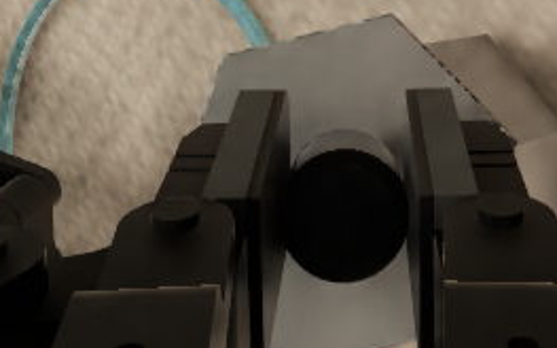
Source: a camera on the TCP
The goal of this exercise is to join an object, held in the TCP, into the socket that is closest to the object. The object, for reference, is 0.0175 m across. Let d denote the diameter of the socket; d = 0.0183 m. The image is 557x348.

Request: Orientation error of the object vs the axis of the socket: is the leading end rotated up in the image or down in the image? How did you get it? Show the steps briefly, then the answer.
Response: Leading end at x=345, y=183
30 mm back along its center line: x=344, y=215
If it were straight, that would be at x=343, y=174
The difference has a component of 41.4 px down in the image
At about 7.72 px/mm, that's 41.4 / 7.72 = 5.4 mm
Its back end leans asin(5.4 / 30) = 10° that way, so its leading end points up in the image
=> up
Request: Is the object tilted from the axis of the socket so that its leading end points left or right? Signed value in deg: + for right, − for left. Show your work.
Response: Leading end at x=345, y=183
30 mm back along its center line: x=344, y=215
If it were straight, that would be at x=343, y=174
The difference has a component of 1.9 px right
At about 7.44 px/mm, that's 1.9 / 7.44 = 0.3 mm
Its back end leans asin(0.3 / 30) = 1° that way, so its leading end points left
=> -1
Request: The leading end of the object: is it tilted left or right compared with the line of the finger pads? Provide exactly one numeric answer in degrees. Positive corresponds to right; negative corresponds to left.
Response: -1
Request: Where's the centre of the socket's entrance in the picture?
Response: x=343, y=185
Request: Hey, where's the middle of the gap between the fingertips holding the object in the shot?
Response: x=346, y=172
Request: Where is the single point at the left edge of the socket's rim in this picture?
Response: x=288, y=185
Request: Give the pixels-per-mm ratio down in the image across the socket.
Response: 6.2
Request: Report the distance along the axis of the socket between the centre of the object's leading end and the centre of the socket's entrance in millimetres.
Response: Unclear from nearly end-on: about 0 to 12 mm. A look from the side would help.
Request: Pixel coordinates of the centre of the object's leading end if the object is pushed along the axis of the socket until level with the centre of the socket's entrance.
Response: x=345, y=184
